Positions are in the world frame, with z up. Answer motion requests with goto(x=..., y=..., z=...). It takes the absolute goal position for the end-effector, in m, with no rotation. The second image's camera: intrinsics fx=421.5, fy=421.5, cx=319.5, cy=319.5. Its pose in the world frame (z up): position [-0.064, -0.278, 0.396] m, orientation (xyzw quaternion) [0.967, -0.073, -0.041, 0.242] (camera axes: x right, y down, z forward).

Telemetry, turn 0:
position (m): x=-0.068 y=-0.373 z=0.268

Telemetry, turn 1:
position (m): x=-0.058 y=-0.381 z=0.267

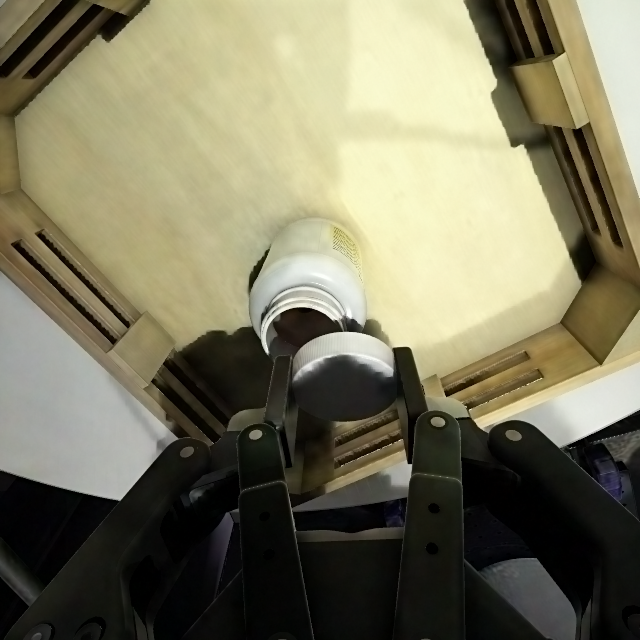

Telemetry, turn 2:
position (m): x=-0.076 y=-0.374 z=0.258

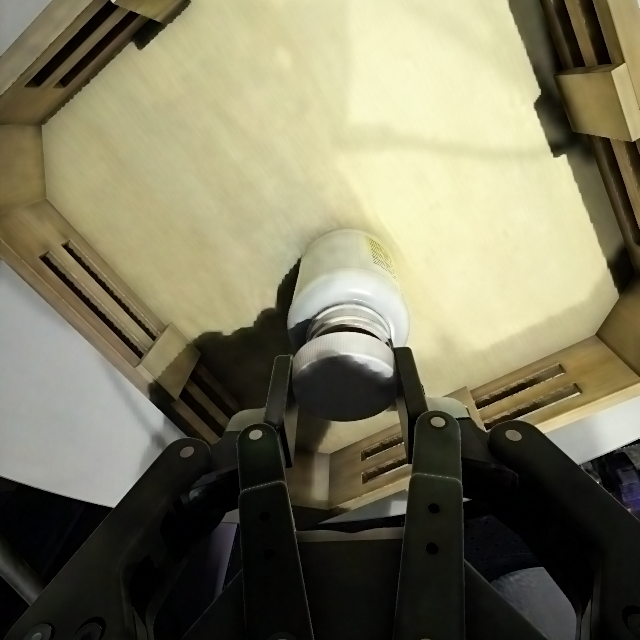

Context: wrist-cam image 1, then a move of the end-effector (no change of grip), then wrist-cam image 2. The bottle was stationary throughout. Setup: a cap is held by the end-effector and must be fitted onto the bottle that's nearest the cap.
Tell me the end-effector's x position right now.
-0.076
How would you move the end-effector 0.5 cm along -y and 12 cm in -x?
goto(x=-0.196, y=-0.379, z=0.258)
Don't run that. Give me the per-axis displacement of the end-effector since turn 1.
x=-0.018 y=0.007 z=-0.009
